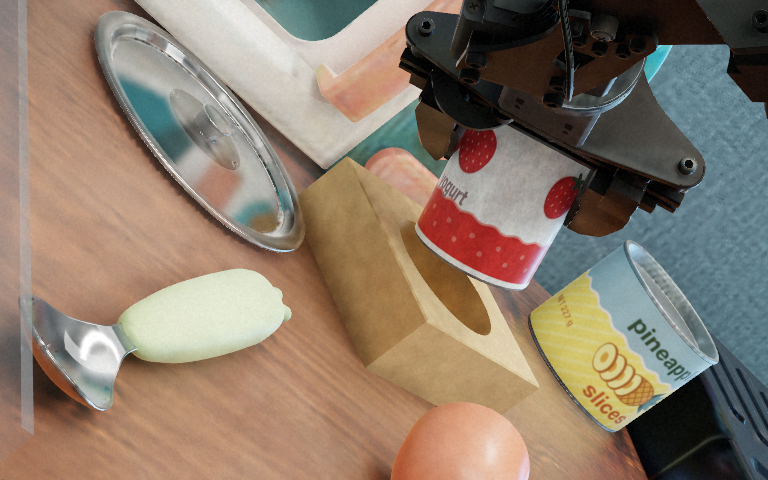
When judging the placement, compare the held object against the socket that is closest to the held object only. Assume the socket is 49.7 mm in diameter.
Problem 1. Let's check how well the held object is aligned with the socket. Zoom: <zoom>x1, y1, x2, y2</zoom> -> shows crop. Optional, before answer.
<zoom>410, 80, 690, 360</zoom>
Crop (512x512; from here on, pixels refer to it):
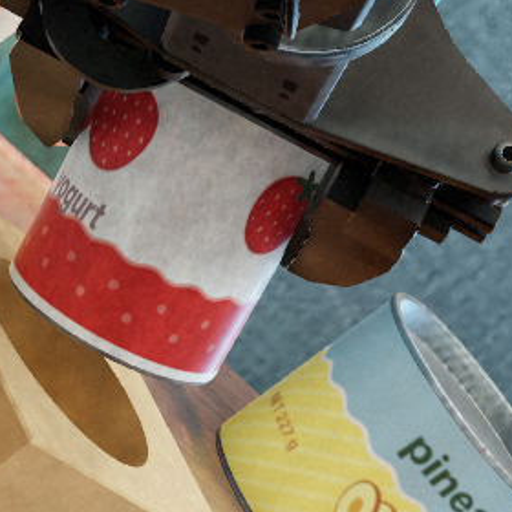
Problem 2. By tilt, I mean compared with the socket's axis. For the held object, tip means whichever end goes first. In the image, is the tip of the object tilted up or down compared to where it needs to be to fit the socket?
down
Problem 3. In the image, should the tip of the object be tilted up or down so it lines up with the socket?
up
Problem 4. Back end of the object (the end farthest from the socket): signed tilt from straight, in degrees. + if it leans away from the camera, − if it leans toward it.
-3.0°
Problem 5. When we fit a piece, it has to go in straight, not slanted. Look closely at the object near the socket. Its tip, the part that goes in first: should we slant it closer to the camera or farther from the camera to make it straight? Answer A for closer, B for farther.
A
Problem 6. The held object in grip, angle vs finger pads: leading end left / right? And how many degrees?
Left, 0.5 degrees
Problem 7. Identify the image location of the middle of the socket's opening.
[65, 360]
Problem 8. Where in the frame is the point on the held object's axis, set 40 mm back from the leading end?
[209, 142]
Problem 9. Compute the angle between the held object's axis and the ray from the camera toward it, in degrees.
74.3 degrees
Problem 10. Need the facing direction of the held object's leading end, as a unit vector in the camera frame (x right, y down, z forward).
[-0.45, 0.85, 0.29]
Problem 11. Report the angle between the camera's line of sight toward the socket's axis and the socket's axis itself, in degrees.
74.8 degrees
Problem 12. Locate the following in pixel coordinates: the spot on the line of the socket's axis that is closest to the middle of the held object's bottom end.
[111, 325]
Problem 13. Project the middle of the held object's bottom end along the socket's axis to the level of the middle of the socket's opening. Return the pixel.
[63, 359]
